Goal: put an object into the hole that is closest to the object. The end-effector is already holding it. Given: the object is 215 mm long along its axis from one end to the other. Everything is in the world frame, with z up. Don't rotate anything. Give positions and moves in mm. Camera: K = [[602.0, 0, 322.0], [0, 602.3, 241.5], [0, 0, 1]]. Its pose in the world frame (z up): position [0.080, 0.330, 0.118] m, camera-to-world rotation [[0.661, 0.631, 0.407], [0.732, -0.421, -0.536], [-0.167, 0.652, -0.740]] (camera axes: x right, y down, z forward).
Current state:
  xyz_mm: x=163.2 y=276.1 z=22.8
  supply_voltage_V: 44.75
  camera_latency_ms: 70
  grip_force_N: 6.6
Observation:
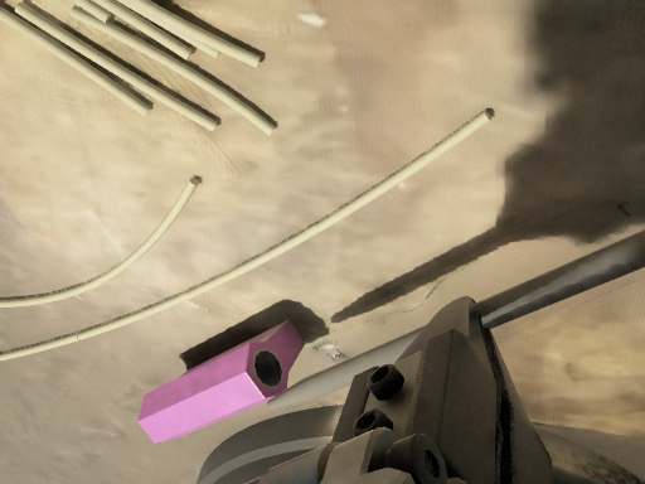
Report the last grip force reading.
6.6 N
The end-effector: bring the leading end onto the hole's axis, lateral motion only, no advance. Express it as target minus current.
x=-3.3 y=0.0 z=-10.1
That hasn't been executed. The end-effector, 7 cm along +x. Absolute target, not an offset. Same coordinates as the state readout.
x=233.2 y=276.1 z=22.8
